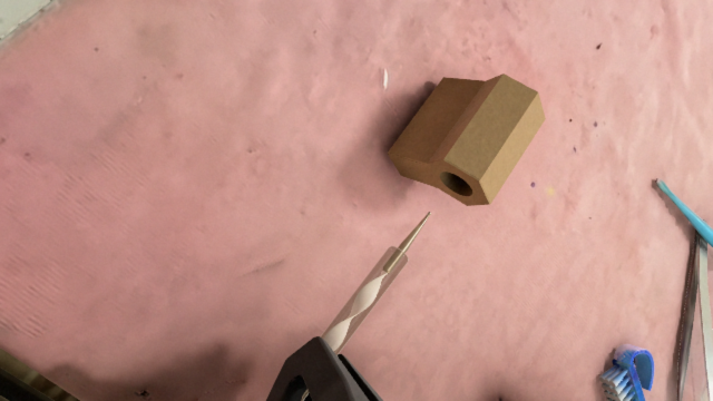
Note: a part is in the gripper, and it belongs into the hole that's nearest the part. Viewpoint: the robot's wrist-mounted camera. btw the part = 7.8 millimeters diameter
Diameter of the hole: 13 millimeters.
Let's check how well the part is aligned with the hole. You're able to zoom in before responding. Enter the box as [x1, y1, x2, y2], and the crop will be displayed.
[310, 120, 500, 310]
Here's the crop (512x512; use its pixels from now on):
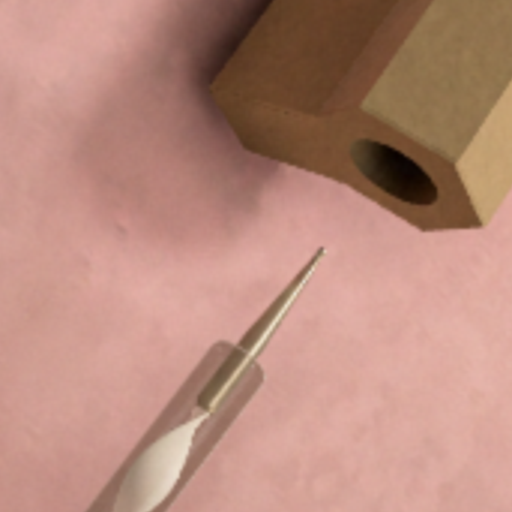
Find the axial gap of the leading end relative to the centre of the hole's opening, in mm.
15 mm
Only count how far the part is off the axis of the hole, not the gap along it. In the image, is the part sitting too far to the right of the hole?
No
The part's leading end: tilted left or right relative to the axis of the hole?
Right
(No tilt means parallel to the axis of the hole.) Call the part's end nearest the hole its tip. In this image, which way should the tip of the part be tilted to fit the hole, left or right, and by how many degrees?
Left, 3 degrees
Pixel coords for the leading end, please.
(324, 248)
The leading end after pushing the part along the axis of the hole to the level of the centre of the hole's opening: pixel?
(388, 154)
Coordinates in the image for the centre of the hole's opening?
(392, 172)
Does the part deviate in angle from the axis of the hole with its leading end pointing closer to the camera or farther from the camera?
Closer
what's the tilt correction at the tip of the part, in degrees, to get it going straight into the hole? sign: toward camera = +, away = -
-5°
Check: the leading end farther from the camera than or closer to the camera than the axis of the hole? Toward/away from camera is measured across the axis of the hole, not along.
Closer
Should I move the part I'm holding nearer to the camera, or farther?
I should move it farther.
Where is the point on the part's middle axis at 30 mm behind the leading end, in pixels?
(176, 444)
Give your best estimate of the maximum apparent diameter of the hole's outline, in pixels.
103 px
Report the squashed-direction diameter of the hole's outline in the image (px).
42 px
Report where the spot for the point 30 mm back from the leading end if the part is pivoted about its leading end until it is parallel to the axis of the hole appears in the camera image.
(188, 449)
